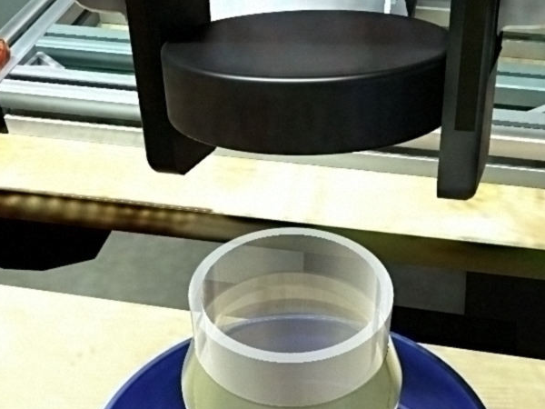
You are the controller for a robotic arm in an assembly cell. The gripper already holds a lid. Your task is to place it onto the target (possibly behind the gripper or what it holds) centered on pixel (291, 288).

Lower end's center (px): (310, 106)
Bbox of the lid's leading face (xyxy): [168, 68, 452, 156]
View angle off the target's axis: 49 degrees
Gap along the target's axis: 33.2 mm
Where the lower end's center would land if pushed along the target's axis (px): (309, 254)
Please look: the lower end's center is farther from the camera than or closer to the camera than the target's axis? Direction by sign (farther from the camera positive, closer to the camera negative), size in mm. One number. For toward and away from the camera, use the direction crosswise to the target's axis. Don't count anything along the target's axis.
10.8
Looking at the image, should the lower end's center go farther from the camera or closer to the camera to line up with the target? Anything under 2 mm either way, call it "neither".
Closer
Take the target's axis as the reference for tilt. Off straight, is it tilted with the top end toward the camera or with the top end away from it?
Top away
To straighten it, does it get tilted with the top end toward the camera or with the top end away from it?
Top toward
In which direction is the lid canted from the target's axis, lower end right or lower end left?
Right
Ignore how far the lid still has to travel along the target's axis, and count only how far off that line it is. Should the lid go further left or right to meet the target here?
left
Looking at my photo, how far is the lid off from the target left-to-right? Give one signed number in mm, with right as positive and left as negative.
+3.6 mm
